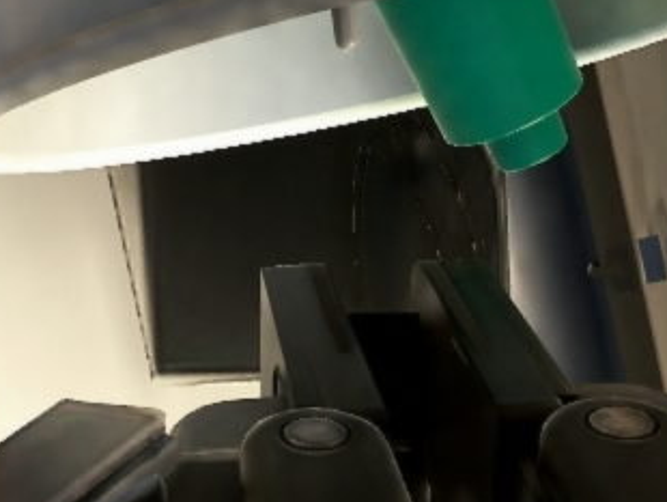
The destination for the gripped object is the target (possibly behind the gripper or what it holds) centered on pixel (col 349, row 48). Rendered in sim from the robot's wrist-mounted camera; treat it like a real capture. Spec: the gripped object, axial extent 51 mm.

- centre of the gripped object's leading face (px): [367, 313]
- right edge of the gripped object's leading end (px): [426, 311]
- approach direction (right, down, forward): [-0.21, -0.98, -0.02]
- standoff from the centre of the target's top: 28.0 mm
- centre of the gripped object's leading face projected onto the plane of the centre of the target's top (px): [313, 57]
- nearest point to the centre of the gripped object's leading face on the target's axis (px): [403, 305]
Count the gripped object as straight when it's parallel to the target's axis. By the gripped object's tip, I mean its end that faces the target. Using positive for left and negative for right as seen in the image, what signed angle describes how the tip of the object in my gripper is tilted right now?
-10°
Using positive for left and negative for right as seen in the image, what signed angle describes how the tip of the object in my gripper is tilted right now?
-10°
